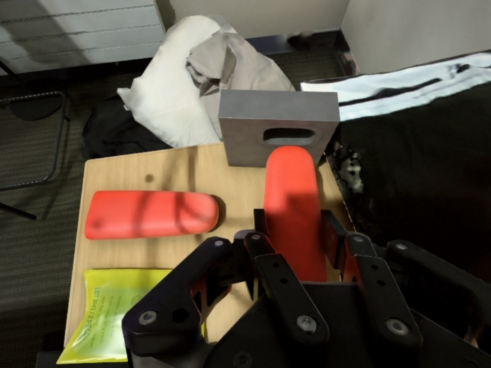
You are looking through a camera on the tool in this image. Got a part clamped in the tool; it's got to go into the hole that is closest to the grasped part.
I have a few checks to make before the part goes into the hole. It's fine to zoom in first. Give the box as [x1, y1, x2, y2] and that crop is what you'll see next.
[180, 90, 390, 300]
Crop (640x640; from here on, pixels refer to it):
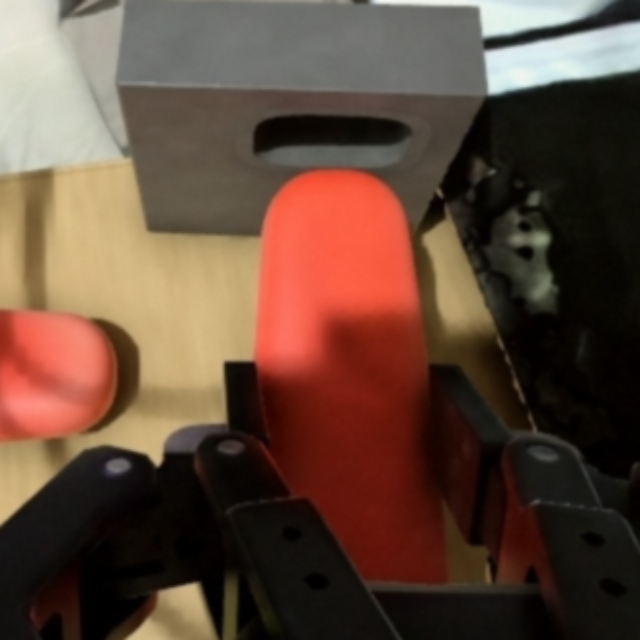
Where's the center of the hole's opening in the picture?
[330, 143]
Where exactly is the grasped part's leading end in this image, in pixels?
[331, 176]
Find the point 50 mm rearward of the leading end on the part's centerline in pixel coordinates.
[338, 380]
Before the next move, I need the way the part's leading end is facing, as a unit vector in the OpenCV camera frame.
[0.01, -0.97, 0.25]
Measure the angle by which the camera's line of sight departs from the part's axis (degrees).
67 degrees
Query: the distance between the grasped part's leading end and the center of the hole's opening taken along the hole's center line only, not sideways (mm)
8.7 mm
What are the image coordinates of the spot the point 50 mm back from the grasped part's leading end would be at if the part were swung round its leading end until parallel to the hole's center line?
[333, 374]
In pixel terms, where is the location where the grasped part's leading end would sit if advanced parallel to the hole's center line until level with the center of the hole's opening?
[331, 146]
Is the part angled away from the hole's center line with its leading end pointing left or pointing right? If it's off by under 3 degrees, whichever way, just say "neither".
neither
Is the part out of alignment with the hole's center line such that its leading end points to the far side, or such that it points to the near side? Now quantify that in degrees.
near side, 8 degrees
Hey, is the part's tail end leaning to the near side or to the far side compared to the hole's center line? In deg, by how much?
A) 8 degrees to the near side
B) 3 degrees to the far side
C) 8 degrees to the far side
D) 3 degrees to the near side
C
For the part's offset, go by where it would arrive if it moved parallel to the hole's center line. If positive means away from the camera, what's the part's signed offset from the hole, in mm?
+1.7 mm
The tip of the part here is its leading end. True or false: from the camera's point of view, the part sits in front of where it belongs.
False
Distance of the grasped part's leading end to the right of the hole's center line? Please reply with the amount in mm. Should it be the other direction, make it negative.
0.2
